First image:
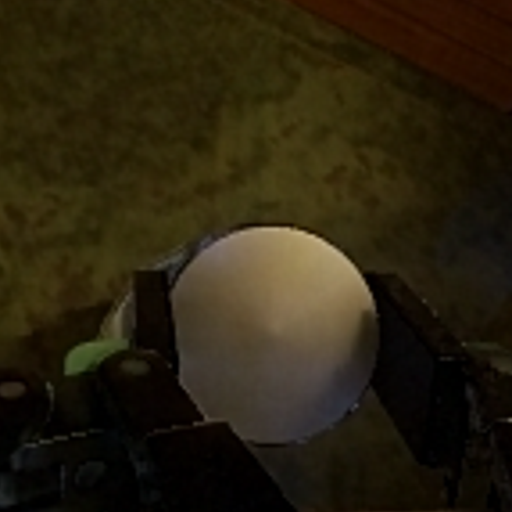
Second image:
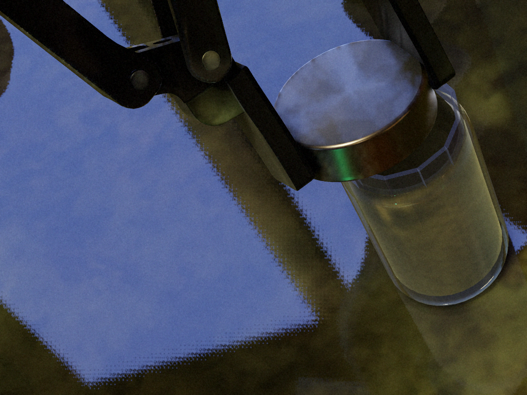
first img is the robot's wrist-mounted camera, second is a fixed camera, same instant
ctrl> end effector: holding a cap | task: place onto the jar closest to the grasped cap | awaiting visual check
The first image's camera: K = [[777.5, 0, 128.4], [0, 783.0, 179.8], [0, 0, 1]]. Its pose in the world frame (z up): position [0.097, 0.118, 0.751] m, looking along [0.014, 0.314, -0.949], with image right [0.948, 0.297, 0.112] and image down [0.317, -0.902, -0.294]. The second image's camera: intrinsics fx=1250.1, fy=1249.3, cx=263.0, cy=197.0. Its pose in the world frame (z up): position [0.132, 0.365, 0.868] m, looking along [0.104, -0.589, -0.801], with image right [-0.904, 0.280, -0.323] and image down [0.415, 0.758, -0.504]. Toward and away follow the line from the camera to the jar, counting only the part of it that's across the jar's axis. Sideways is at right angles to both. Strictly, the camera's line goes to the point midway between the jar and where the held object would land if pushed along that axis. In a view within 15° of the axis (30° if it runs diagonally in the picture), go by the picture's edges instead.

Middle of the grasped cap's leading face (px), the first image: (260, 327)
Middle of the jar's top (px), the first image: (212, 325)
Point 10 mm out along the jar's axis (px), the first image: (223, 320)
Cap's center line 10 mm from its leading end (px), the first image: (269, 332)
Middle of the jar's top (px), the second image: (392, 121)
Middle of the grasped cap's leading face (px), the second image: (360, 124)
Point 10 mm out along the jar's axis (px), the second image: (384, 101)
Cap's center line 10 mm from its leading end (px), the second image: (349, 98)
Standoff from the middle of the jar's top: 7.1 mm
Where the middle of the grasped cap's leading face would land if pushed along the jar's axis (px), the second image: (366, 138)
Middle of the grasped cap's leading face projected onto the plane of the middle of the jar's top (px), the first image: (251, 331)
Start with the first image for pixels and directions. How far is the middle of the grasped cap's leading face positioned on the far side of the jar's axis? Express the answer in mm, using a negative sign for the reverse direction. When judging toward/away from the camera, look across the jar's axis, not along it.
7.5
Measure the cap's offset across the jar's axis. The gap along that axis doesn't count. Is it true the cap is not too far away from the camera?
No
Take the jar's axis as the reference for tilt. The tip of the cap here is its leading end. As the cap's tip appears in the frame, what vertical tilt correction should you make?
Tip tilted down
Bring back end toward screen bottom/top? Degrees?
Toward screen top, 8°
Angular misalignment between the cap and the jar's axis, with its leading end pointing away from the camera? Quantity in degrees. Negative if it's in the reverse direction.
11
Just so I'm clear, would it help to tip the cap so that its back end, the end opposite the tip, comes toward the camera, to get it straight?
No
